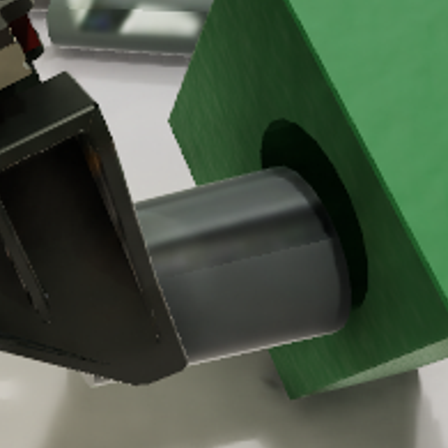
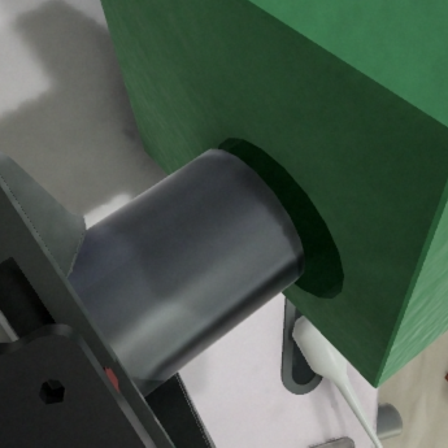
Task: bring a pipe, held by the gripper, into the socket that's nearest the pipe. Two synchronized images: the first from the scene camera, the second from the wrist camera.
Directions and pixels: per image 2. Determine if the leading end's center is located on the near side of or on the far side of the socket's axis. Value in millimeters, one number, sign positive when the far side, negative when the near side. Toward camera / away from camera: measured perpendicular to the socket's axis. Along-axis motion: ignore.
9
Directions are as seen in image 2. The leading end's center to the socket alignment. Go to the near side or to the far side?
Near side
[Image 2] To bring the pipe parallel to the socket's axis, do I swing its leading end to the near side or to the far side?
Near side
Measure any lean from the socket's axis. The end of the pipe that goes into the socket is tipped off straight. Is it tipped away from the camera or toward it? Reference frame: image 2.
away
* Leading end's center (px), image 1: (302, 248)
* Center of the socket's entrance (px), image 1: (309, 214)
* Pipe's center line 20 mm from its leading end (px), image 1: (217, 268)
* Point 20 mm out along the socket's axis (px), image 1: (222, 239)
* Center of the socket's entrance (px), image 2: (274, 219)
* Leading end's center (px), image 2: (249, 216)
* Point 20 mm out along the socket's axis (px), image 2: (210, 264)
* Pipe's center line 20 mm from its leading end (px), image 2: (189, 258)
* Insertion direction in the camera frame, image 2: [0.81, -0.54, 0.22]
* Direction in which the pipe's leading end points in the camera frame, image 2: [0.80, -0.54, 0.26]
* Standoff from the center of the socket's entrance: 2 mm
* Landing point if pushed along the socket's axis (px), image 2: (254, 212)
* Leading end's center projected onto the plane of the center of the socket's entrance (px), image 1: (309, 246)
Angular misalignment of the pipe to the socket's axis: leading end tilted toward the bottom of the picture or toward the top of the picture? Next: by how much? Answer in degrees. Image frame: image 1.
2 degrees down
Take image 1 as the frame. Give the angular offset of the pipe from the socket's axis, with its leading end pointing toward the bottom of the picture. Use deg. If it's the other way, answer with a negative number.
2
